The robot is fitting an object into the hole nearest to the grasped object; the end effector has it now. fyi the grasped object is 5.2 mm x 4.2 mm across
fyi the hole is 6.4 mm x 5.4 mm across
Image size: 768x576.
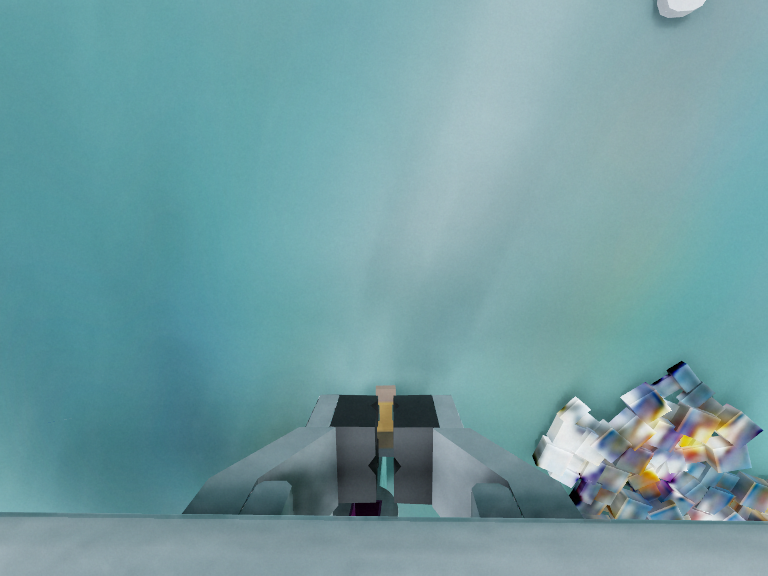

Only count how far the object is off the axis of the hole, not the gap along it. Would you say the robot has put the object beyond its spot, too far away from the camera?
Yes
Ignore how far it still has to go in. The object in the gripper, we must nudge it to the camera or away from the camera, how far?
To the camera, 6 mm.
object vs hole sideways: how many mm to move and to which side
6 mm, left
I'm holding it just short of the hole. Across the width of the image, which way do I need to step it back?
To the left.
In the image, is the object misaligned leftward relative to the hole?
No
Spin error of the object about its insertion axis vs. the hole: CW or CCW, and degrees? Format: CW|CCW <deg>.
CCW 6
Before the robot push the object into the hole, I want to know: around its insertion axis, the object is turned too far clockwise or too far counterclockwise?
Too far counterclockwise
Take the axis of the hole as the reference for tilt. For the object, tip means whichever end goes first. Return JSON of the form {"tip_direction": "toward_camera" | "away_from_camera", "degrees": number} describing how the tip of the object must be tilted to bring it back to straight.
{"tip_direction": "away_from_camera", "degrees": 5}
